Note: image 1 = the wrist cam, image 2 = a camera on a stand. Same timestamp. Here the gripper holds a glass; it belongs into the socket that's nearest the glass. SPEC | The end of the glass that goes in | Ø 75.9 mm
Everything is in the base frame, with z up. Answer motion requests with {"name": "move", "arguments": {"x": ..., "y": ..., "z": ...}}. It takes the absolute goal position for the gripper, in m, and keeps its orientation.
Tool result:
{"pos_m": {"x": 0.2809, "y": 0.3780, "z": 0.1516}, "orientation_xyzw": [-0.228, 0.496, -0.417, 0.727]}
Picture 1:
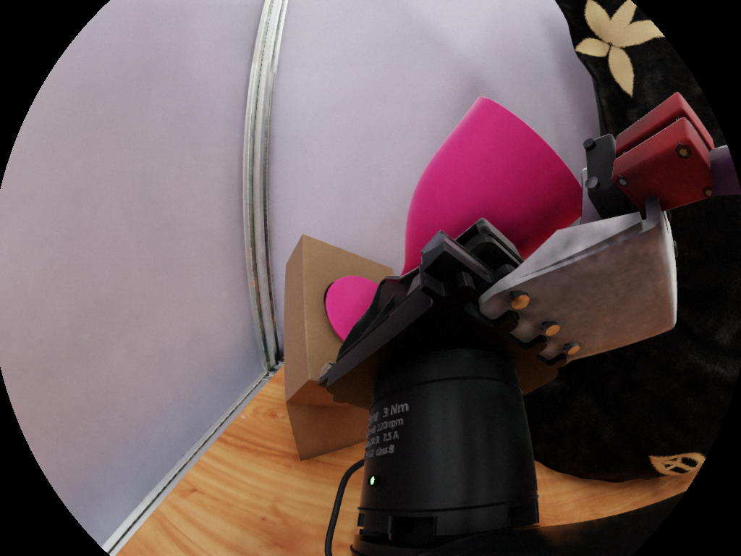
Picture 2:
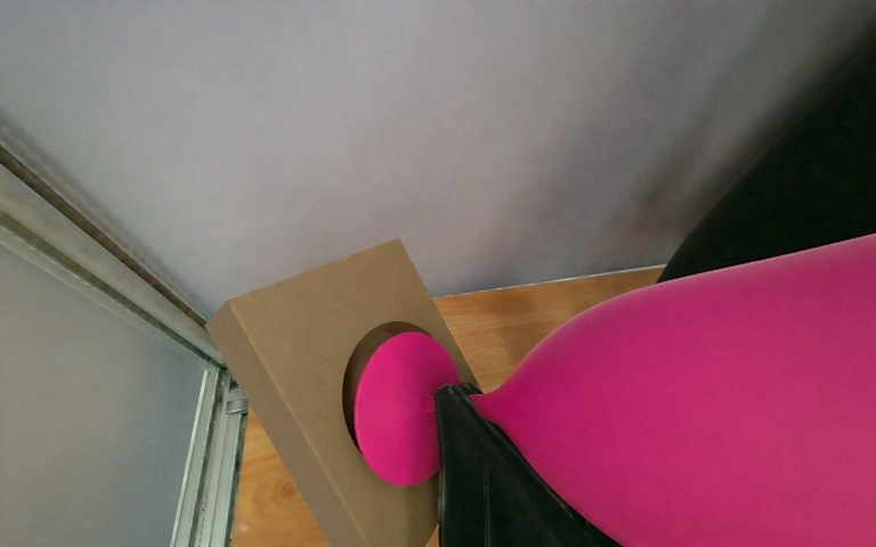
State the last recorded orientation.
[-0.228, 0.496, -0.417, 0.727]
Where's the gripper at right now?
{"x": 0.2809, "y": 0.3780, "z": 0.1516}
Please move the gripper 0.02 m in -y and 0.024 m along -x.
{"name": "move", "arguments": {"x": 0.2569, "y": 0.3580, "z": 0.1516}}
